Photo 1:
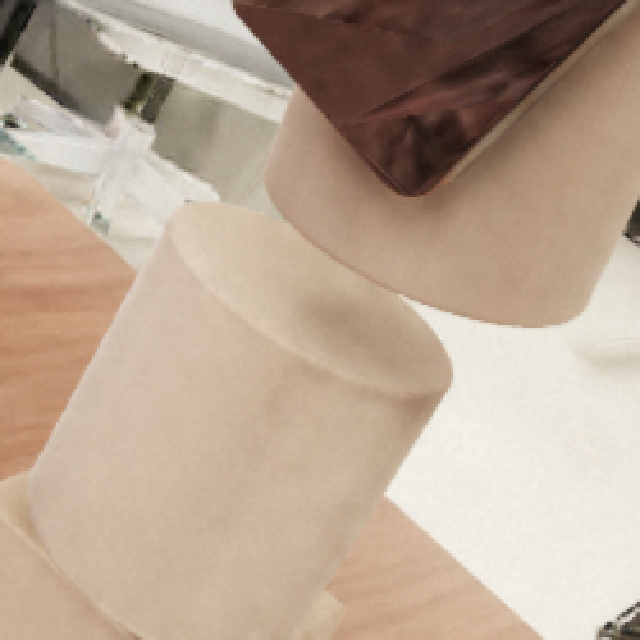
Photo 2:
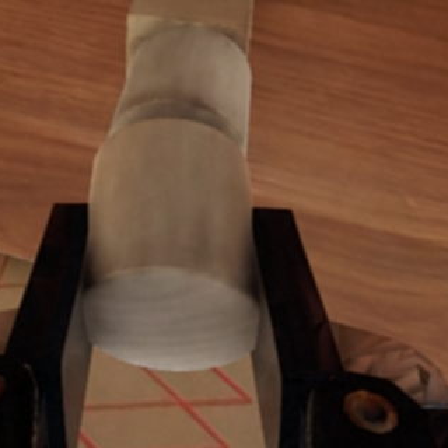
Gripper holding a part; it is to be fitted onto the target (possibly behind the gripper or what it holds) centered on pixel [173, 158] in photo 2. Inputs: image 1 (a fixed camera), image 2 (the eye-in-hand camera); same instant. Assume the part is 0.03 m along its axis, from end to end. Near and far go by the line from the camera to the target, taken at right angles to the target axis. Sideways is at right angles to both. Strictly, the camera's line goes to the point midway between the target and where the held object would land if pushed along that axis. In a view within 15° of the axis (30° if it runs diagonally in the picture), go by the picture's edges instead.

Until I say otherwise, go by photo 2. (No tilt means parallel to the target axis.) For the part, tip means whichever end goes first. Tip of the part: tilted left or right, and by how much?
Left by 9°

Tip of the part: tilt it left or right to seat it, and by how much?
Right by 9°

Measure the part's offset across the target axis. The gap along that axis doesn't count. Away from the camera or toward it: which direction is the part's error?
Toward the camera.

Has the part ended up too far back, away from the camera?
No

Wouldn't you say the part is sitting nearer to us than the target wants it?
Yes

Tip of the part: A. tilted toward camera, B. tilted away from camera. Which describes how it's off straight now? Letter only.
A
